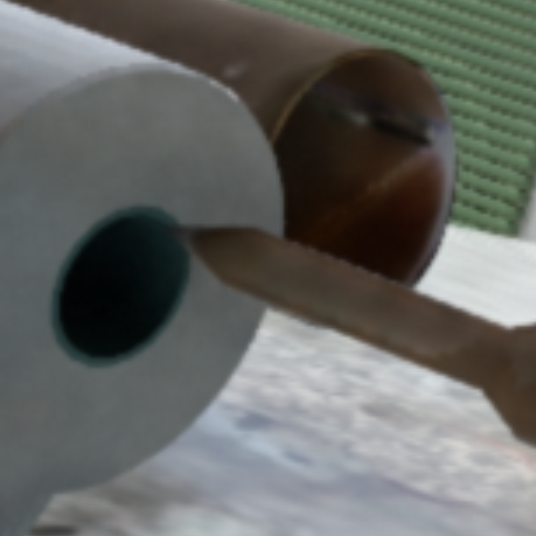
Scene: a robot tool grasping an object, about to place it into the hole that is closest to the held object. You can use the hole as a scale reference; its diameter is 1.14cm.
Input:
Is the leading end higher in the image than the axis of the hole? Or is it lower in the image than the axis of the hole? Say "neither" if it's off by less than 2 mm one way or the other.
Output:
Higher

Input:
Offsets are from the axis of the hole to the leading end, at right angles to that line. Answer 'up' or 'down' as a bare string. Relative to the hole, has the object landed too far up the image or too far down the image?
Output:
up

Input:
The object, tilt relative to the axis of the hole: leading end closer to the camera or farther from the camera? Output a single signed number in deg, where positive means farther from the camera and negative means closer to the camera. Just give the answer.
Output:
-10

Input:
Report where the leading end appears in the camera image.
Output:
[161, 225]

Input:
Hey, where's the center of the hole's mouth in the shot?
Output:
[124, 286]

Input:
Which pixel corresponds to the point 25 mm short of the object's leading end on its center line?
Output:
[458, 344]

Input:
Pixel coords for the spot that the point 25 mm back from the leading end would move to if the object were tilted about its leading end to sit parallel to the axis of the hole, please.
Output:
[430, 340]

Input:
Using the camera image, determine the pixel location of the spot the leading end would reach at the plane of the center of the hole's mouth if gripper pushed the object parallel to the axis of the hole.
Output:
[148, 219]

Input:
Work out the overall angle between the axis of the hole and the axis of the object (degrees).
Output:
11 deg
